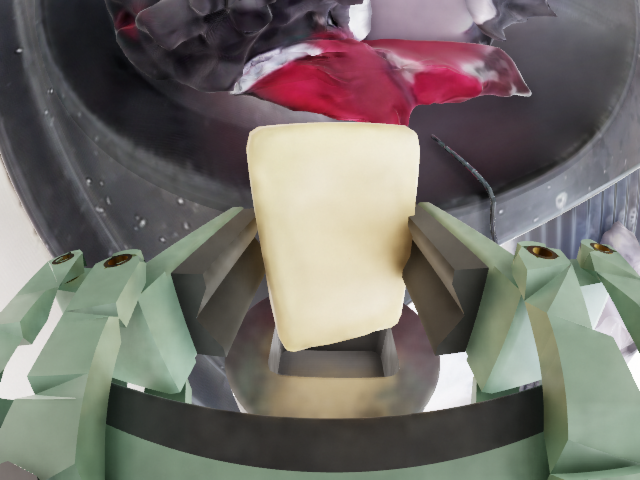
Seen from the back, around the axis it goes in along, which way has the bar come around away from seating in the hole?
Counterclockwise
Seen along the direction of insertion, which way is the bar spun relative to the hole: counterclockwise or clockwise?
It's spun counterclockwise.
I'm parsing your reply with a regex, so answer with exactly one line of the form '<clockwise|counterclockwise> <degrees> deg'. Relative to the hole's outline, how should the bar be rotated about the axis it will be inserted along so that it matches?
clockwise 17.4 deg
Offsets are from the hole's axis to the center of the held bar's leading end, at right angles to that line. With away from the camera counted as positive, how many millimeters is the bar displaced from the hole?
9.9 mm
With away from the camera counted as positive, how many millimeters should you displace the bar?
-9.9 mm
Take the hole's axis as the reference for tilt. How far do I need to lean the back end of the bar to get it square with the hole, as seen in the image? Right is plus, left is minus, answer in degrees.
3.0°
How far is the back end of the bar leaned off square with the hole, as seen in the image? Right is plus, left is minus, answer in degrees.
-3.0°
